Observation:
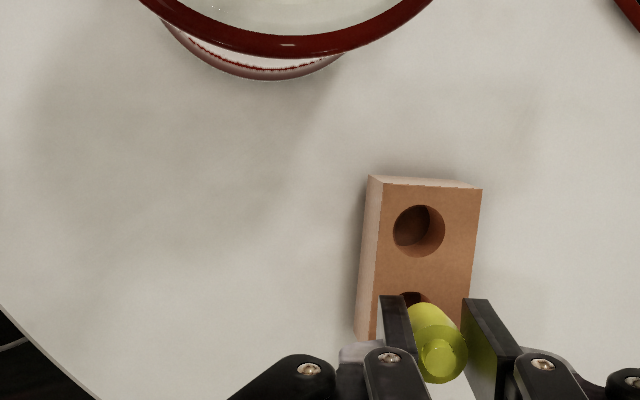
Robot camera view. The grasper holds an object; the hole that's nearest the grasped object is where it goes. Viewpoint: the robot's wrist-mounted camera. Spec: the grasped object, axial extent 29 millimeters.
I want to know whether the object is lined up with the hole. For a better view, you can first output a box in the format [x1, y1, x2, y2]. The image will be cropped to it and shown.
[340, 220, 520, 400]
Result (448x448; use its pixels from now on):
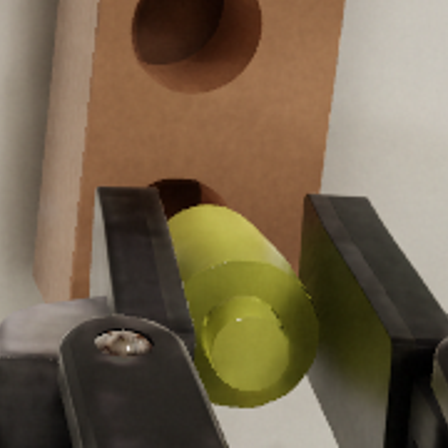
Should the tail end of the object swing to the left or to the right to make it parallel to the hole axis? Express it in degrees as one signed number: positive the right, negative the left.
9
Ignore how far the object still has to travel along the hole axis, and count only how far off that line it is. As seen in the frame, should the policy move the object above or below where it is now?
Below
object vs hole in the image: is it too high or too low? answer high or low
high
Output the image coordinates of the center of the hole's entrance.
(172, 241)
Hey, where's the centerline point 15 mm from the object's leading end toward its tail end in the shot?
(227, 304)
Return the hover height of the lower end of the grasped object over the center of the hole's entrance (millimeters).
21.9
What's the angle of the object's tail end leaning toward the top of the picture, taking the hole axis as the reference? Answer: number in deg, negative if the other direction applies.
3
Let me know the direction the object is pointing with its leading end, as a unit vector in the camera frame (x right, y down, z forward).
[0.03, -0.13, 0.99]
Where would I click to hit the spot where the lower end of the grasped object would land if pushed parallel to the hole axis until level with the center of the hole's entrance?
(159, 201)
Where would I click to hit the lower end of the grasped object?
(207, 260)
